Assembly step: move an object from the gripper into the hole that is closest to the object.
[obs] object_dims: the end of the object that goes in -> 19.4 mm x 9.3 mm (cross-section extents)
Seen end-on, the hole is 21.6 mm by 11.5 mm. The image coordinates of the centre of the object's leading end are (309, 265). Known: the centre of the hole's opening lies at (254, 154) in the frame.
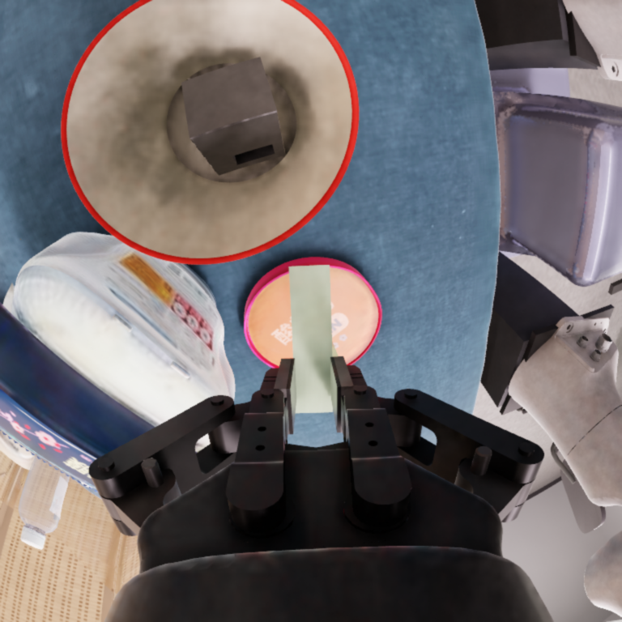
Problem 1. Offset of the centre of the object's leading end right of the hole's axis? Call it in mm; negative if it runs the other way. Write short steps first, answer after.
Leading end at (309, 265), hole at (254, 154)
Gap along the axis ≈ 66.2 mm
Pushed straight in, it lands at (276, 148)
Its miss has a component of 23.3 px right
Scale that way ≈ 1.89 px/mm
Offset = 23.3 / 1.89 = 12.3 mm
Answer: 12.3
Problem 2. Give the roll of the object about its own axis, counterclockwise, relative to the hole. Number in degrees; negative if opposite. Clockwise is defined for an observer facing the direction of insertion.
2
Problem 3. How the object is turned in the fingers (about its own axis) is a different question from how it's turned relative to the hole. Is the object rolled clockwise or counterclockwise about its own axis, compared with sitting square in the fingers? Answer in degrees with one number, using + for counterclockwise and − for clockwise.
2
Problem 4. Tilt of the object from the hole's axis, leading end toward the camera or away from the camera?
toward
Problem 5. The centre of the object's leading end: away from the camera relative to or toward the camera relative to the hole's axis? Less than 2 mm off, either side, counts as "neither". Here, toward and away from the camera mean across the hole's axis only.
neither
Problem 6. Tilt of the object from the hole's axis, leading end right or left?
right
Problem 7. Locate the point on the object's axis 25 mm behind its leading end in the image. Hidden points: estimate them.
(311, 316)
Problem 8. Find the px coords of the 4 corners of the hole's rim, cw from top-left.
(232, 156), (272, 144), (274, 153), (237, 165)
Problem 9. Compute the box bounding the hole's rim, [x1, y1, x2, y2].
[232, 144, 274, 165]
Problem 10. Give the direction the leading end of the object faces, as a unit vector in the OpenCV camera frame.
[-0.04, -0.99, -0.14]
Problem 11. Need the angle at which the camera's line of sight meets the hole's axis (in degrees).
62
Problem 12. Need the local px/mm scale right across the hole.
1.9
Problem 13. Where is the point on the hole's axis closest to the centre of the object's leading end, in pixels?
(285, 272)
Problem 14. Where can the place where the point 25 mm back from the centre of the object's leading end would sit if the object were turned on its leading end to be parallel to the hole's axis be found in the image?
(323, 314)
